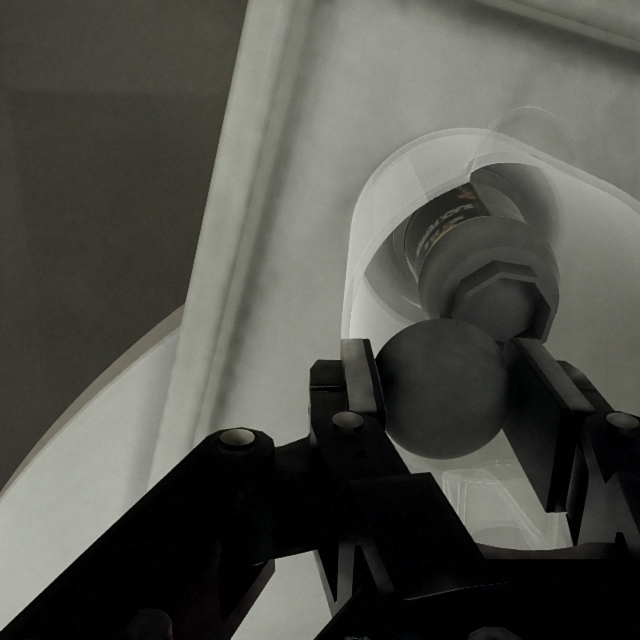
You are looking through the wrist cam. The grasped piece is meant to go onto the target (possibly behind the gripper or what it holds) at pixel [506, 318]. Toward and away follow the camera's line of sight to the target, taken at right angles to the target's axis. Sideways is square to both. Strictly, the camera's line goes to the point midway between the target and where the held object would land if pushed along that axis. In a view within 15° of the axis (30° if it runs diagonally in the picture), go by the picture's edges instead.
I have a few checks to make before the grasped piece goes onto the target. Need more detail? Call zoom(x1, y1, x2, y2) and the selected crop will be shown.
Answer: zoom(250, 110, 640, 500)
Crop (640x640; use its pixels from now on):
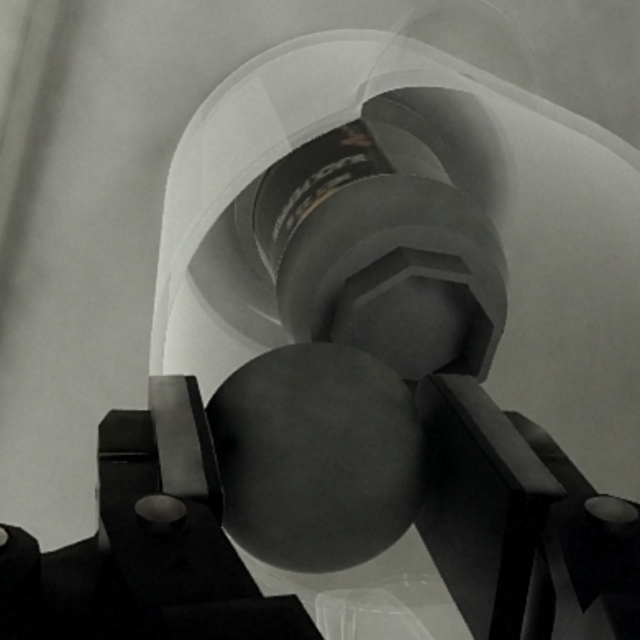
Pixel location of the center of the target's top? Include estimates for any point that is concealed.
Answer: [420, 341]
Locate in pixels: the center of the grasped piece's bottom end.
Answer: [308, 446]
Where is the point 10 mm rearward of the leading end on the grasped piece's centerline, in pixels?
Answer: [321, 482]
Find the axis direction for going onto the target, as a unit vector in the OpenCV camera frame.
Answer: [0.00, -0.42, 0.91]
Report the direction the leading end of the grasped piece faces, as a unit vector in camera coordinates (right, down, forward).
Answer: [-0.03, -0.39, 0.92]
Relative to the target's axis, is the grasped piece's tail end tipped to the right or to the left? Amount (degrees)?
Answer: Right, 2 degrees
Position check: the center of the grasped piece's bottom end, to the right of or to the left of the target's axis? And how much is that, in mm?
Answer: Left, 20.5 mm
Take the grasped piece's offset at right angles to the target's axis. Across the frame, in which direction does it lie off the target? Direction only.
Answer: left
